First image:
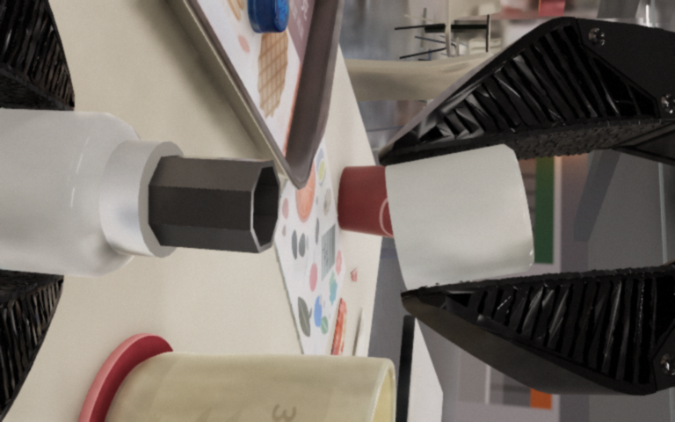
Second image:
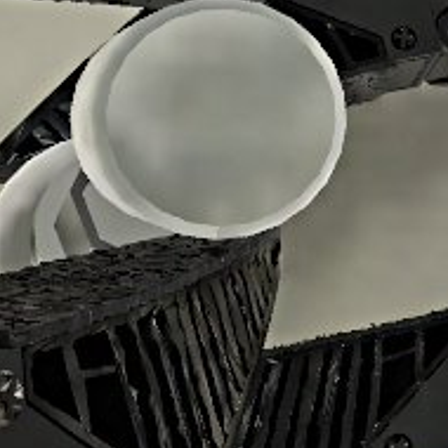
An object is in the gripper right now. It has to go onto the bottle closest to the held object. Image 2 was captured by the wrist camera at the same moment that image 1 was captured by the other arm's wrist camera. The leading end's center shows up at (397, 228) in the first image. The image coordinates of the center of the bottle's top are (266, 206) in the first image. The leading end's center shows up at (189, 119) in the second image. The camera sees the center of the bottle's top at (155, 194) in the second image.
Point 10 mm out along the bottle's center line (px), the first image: (309, 208)
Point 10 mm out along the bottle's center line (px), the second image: (166, 178)

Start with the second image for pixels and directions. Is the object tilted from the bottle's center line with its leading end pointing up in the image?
Yes
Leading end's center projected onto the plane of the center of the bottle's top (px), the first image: (264, 218)
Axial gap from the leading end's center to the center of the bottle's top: 30.0 mm
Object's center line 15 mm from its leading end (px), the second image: (208, 118)
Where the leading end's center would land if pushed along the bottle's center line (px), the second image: (154, 173)

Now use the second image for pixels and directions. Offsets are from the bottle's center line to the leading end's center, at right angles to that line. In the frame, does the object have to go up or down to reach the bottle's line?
It has to go down in the frame.

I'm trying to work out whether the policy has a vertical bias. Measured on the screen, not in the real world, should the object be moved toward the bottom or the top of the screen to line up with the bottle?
Bottom

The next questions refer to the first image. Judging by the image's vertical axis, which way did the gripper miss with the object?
Down
